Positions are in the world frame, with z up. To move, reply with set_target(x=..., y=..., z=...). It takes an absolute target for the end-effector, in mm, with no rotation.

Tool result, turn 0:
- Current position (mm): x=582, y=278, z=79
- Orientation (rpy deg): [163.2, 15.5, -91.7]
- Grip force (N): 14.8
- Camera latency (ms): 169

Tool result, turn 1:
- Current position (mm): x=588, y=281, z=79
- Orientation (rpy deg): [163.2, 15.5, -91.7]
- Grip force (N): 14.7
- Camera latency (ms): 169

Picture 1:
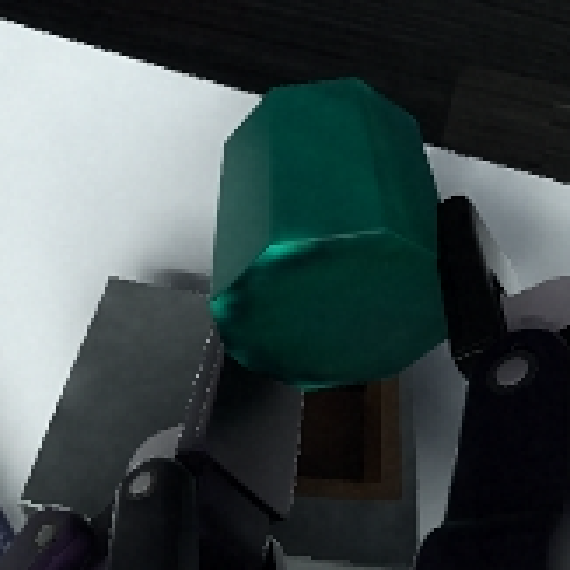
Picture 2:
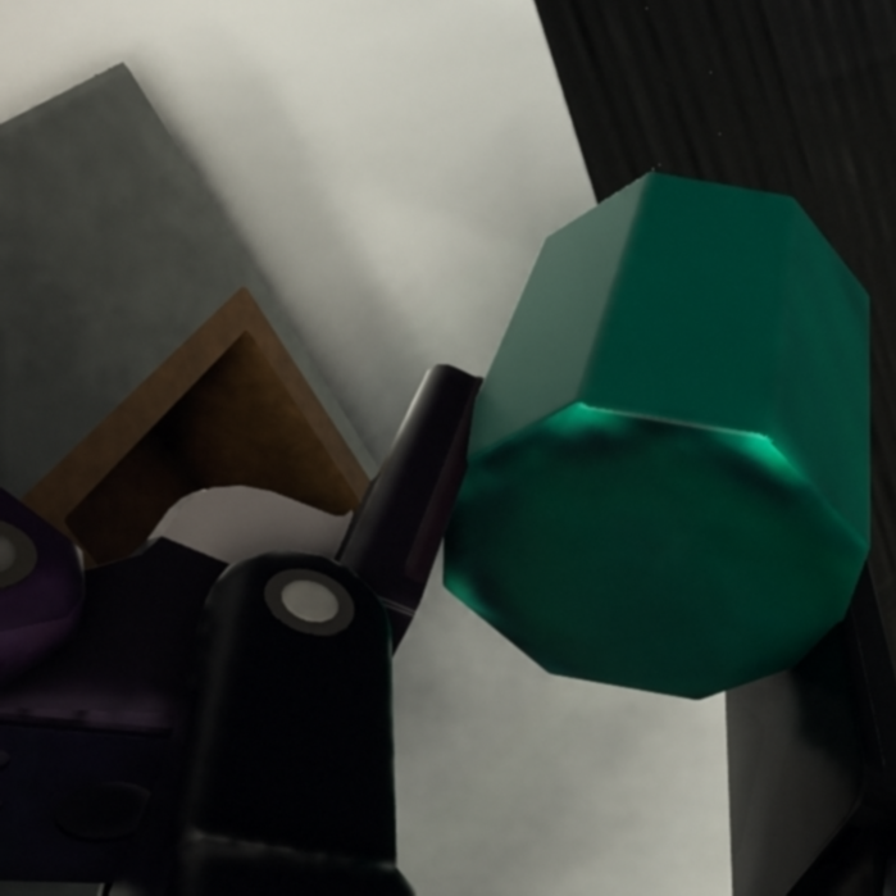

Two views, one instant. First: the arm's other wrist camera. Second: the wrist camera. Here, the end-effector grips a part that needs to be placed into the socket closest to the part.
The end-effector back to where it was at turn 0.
set_target(x=582, y=278, z=79)
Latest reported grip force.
14.7 N
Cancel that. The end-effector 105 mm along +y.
set_target(x=588, y=386, z=79)
